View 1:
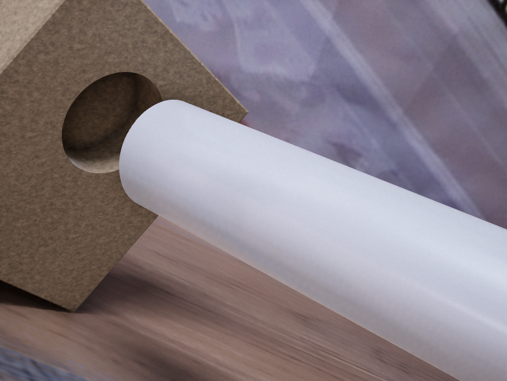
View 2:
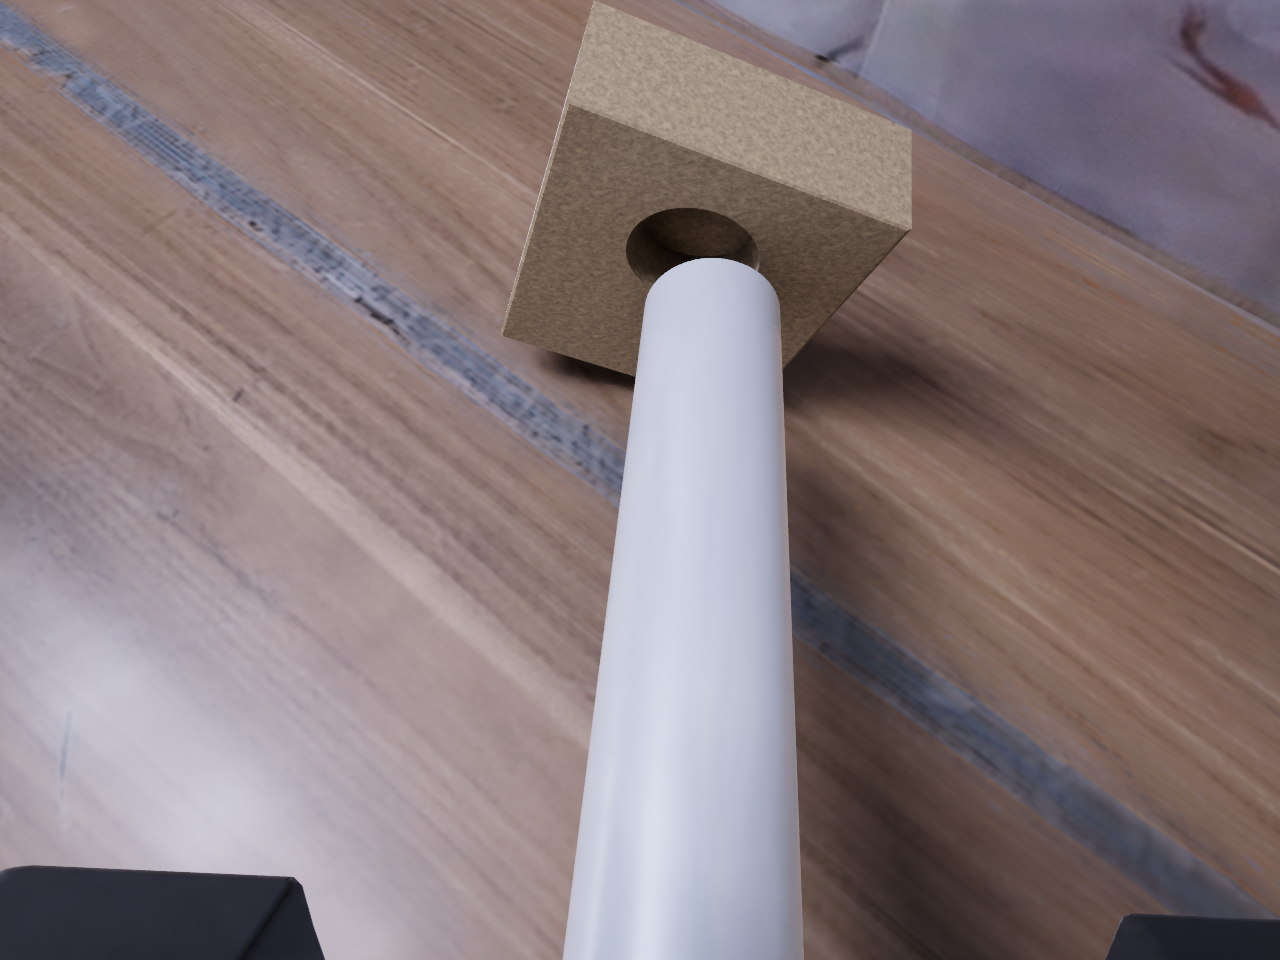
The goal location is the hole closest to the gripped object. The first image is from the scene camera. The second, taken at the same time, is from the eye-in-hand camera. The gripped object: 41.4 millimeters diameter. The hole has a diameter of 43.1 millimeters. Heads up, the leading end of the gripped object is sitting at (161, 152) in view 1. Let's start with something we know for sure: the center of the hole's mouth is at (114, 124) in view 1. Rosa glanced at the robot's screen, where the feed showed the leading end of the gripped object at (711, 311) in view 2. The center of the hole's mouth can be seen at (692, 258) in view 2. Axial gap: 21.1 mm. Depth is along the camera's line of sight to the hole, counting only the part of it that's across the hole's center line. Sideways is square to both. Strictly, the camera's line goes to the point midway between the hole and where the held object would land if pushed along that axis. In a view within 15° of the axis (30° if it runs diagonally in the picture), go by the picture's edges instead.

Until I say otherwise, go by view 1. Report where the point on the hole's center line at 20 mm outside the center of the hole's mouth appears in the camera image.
(141, 149)
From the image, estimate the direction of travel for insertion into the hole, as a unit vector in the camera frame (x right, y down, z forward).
[-0.60, -0.52, 0.62]
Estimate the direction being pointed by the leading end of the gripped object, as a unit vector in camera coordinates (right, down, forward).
[-0.72, -0.33, 0.61]
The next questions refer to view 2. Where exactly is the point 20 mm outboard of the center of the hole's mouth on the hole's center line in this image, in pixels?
(684, 307)
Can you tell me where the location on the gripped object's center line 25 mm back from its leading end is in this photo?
(709, 367)
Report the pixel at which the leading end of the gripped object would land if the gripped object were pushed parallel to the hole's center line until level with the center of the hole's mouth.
(718, 258)
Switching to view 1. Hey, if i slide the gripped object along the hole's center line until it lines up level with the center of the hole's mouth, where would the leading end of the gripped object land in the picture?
(133, 126)
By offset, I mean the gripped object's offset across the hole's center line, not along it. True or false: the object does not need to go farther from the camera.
True
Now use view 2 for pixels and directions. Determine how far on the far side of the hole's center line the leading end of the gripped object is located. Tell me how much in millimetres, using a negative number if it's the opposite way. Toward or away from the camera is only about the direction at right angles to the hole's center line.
-1.4
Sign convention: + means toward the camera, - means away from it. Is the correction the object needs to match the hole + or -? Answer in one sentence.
The correction is -.
